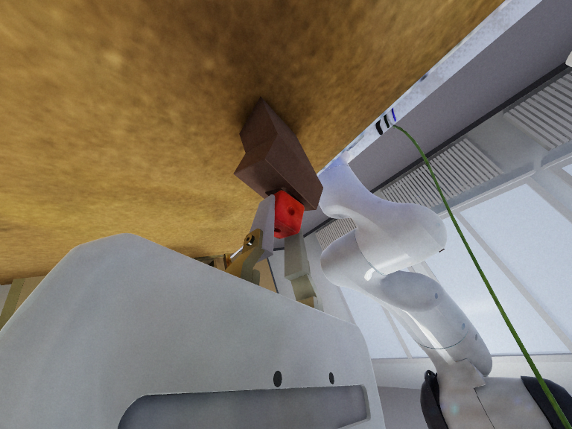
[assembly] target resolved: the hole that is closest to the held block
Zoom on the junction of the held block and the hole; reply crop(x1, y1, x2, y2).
crop(250, 170, 350, 270)
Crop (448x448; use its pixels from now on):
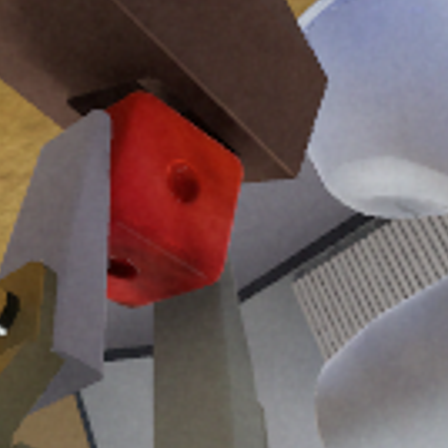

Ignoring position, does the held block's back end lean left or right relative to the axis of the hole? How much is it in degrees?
5° right

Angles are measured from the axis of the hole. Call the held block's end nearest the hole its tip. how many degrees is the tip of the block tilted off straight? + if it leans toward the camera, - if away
-9°

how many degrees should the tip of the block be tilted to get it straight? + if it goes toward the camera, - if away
+9°

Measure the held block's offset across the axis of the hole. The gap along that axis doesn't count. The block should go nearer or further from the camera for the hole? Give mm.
Further, 6.8 mm.

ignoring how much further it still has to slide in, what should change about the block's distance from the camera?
make it farther
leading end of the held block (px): [152, 147]
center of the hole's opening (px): [151, 129]
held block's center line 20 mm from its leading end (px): [132, 216]
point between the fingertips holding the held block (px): [134, 177]
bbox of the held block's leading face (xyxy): [59, 81, 248, 200]
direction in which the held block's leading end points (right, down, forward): [0.22, -0.82, 0.53]
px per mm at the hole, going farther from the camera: 1.9

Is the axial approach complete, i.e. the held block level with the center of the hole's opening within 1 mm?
no
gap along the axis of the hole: 8.2 mm
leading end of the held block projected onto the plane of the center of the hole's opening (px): [163, 119]
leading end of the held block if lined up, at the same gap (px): [140, 156]
